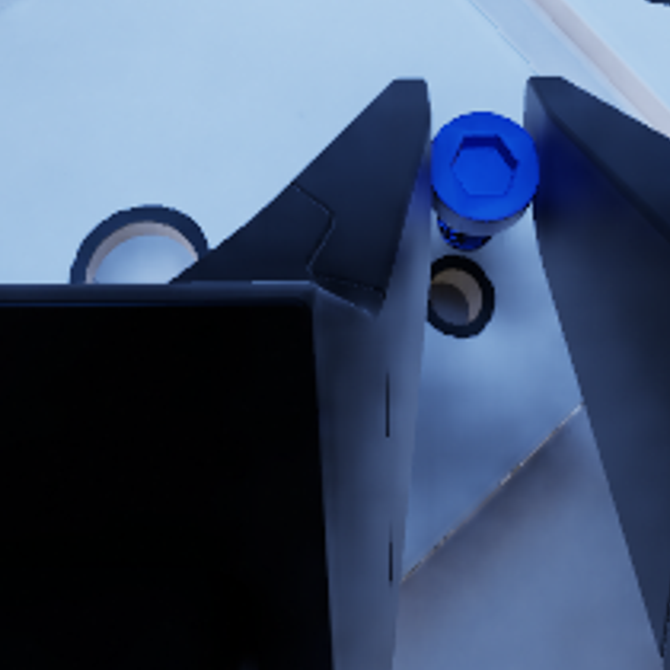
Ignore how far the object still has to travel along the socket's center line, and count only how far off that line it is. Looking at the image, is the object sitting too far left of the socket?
Yes
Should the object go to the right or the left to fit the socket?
It should go to the right.
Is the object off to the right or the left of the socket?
It's off to the left.
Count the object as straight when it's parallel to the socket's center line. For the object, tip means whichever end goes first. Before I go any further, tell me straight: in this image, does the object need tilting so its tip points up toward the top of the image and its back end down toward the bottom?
No
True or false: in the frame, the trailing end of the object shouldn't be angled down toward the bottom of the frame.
True
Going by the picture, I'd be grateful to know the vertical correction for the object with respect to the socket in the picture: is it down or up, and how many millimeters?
Down, 5 mm
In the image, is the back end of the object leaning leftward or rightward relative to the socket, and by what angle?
Leftward, 10°
